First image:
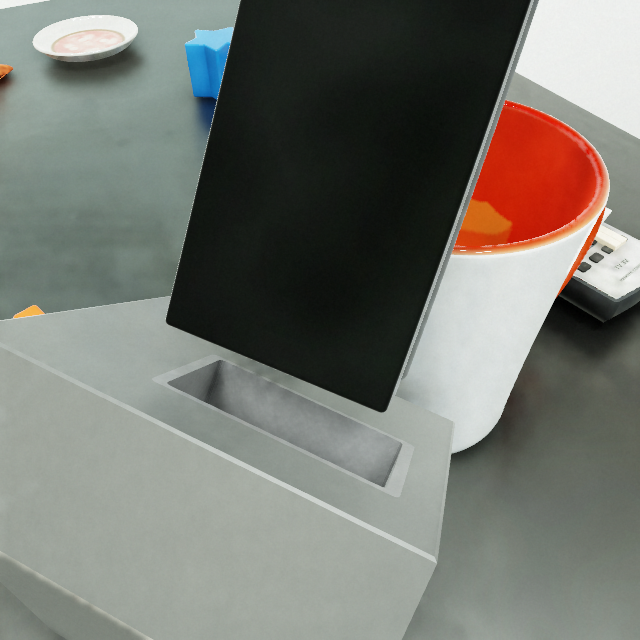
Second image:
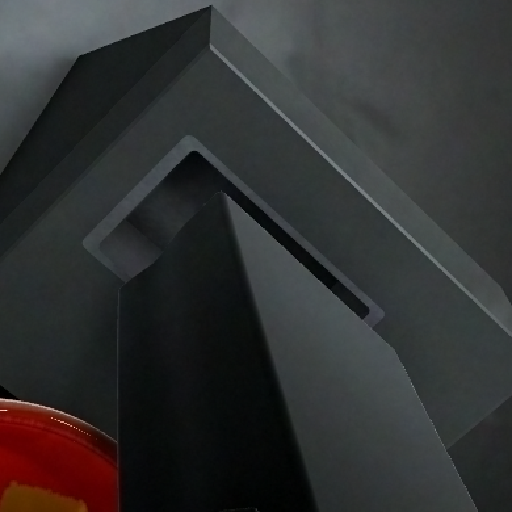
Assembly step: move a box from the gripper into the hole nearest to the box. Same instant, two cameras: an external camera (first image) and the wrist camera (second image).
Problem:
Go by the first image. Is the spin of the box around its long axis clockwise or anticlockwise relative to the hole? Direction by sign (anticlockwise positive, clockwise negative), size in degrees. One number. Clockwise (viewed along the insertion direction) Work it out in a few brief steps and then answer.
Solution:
Across its leading end, its midline runs from (193, 315) to (396, 395)
Matched to the hole, that would run from (192, 315) to (397, 395)
So it's rolled about 1° clockwise
=> -1

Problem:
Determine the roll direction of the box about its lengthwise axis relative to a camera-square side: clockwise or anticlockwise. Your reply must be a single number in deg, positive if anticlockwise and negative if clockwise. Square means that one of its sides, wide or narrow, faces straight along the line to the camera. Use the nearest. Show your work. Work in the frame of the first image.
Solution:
Across its leading end, its midline runs from (193, 315) to (396, 395)
Square to the camera, that would run from (182, 321) to (398, 385)
So it's rolled about 15° clockwise
=> -15

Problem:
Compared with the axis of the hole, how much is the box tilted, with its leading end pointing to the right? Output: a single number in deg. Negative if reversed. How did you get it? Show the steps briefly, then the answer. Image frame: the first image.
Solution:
Leading end at (291, 353)
50 mm back along its center line: (356, 135)
If it were straight, that would be at (371, 141)
The difference has a component of 15.2 px to the left
At about 4.76 px/mm, that's 15.2 / 4.76 = 3.2 mm
Its back end leans asin(3.2 / 50) = 4° that way, so its leading end points to the right
=> 4

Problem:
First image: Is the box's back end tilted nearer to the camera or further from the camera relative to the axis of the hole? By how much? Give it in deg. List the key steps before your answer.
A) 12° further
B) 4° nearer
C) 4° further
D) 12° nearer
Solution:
Leading end at (291, 353)
50 mm back along its center line: (356, 135)
If it were straight, that would be at (371, 141)
The difference has a component of 1.7 px nearer to the camera
At about 0.54 px/mm, that's 1.7 / 0.54 = 3.1 mm
Its back end leans asin(3.1 / 50) = 4° that way, so its leading end points further from the camera
=> B
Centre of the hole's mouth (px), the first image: (292, 415)
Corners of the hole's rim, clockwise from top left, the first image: (164, 382), (221, 359), (403, 443), (386, 489)
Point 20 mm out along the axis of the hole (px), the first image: (322, 337)
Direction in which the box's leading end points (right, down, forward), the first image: [-0.29, 0.92, 0.26]
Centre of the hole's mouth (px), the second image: (236, 279)
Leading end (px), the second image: (260, 320)
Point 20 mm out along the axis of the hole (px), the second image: (237, 323)
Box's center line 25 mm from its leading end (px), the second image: (277, 381)
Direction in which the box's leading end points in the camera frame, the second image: [-0.14, -0.35, 0.93]
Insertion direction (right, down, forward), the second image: [-0.05, -0.37, 0.93]
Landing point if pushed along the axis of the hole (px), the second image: (258, 290)
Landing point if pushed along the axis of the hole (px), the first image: (270, 407)

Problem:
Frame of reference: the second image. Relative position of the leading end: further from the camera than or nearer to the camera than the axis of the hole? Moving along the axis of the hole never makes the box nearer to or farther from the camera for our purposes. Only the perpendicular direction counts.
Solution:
Further

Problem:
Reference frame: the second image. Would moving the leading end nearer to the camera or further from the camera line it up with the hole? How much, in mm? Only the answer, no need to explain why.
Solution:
2.8 mm nearer
